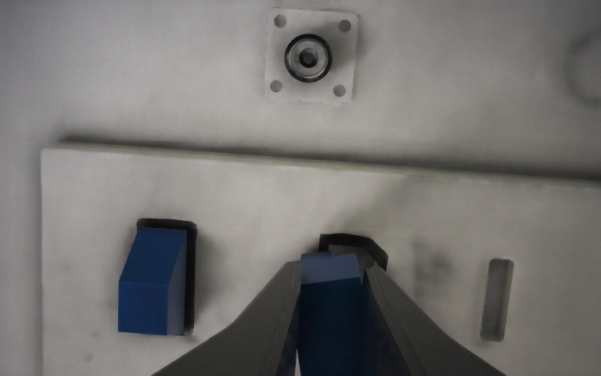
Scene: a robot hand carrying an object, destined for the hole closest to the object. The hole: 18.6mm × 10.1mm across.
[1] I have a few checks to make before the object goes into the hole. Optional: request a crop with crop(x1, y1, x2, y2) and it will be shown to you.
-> crop(250, 216, 410, 376)
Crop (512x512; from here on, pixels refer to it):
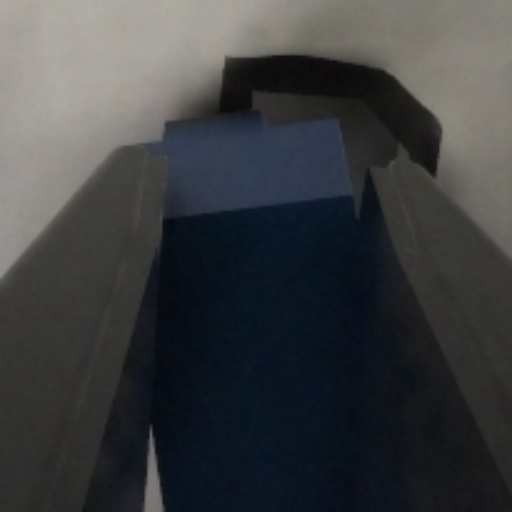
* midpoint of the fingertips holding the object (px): [248, 209]

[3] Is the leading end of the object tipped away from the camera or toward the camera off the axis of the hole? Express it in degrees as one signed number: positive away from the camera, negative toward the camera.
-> 2.4

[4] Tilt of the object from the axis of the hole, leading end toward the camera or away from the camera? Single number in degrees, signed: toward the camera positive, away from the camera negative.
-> -2.4
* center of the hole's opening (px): [321, 240]
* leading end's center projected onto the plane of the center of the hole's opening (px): [256, 239]

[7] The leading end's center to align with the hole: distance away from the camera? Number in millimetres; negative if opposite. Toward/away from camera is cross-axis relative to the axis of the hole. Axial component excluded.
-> 0.3

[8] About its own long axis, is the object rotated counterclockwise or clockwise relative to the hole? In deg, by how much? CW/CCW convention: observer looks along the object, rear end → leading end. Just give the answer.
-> 12.0° counterclockwise

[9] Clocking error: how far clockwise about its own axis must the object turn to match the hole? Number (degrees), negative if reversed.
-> 12.0

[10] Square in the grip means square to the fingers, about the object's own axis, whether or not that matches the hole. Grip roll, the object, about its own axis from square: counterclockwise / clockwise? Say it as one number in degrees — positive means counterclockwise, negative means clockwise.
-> 11.4
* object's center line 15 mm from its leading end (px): [261, 337]
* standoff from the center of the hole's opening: 1.9 mm
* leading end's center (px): [257, 250]
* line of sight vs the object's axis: 18.1°
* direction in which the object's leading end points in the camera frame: [0.03, -0.17, 0.99]
